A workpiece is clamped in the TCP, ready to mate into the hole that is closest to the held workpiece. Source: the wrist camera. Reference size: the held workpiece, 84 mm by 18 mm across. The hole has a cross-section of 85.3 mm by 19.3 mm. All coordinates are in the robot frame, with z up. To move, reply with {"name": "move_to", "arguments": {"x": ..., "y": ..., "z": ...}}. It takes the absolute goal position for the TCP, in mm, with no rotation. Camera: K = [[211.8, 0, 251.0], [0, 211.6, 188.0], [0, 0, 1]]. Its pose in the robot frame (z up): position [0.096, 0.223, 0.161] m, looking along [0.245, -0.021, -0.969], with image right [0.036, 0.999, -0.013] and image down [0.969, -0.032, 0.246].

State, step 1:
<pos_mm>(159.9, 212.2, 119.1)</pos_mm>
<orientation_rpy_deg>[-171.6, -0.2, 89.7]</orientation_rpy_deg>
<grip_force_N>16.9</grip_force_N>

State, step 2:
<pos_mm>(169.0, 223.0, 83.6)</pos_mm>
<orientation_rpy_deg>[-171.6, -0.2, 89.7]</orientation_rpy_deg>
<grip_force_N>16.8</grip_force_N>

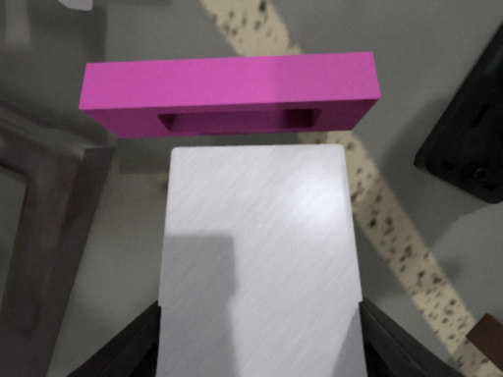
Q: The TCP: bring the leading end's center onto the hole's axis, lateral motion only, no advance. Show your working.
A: Now at (169.0, 223.0, 83.6)
Move by (0.8, -8.5, -1.6)
x: 169.0 + 0.8 = 169.8
y: 223.0 - 8.5 = 214.5
z: 83.6 - 1.6 = 82.0
Final answer: {"name": "move_to", "arguments": {"x": 169.8, "y": 214.5, "z": 82.0}}
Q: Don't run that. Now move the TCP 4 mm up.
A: {"name": "move_to", "arguments": {"x": 169.0, "y": 223.0, "z": 87.6}}
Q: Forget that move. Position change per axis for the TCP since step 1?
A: (9.1, 10.8, -35.5)
